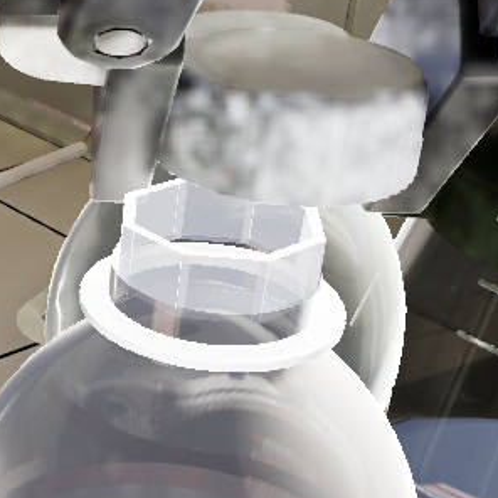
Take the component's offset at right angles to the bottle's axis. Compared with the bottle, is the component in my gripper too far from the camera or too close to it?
It's too far from the camera.

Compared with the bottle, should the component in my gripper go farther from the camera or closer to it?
It should go closer to the camera.

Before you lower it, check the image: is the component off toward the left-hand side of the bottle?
No
